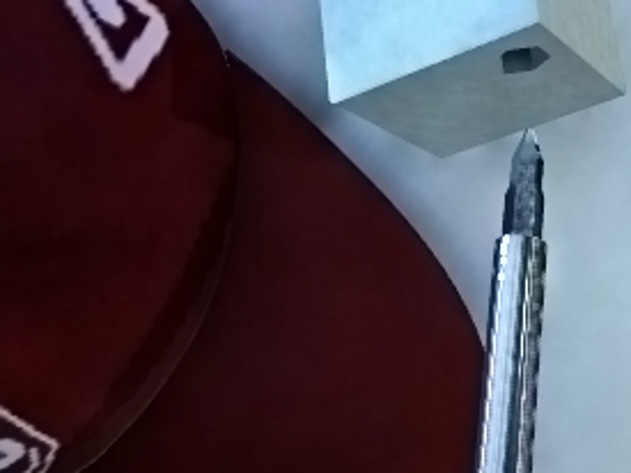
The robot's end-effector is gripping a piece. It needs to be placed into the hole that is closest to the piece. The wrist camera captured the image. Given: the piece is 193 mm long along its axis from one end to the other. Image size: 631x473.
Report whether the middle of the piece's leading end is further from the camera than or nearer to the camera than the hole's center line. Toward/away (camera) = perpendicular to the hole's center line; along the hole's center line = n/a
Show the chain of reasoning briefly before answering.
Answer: Leading end at (530, 130), hole at (520, 60)
Gap along the axis ≈ 9.7 mm
Pushed straight in, it lands at (521, 80)
Its miss has a component of 20.3 px further from the camera
Scale that way ≈ 2.51 px/mm
Offset = 20.3 / 2.51 = 8.1 mm
Answer: Further
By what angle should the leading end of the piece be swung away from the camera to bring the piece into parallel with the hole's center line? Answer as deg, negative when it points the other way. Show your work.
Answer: If it were straight, the piece would be seen about 67° from end-on
It's seen about 63° from end-on
Its back end leans 67 - 63 = 4° nearer to the camera, so its leading end points further from the camera
Answer: -4
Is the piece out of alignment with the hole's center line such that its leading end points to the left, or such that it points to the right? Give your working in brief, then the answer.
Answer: Leading end at (530, 130)
50 mm back along its center line: (508, 410)
If it were straight, that would be at (576, 413)
The difference has a component of 66.1 px to the left
At about 6.28 px/mm, that's 66.1 / 6.28 = 10.5 mm
Its back end leans asin(10.5 / 50) = 12° that way, so its leading end points to the right
Answer: Right
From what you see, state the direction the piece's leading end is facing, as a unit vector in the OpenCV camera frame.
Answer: [0.11, -0.92, 0.38]
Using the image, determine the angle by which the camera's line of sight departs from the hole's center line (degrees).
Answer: 63°
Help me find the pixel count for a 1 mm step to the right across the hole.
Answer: 5.8
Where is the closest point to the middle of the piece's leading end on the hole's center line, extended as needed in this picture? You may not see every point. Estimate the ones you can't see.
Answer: (529, 111)
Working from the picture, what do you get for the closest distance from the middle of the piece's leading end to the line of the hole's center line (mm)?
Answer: 8.1 mm
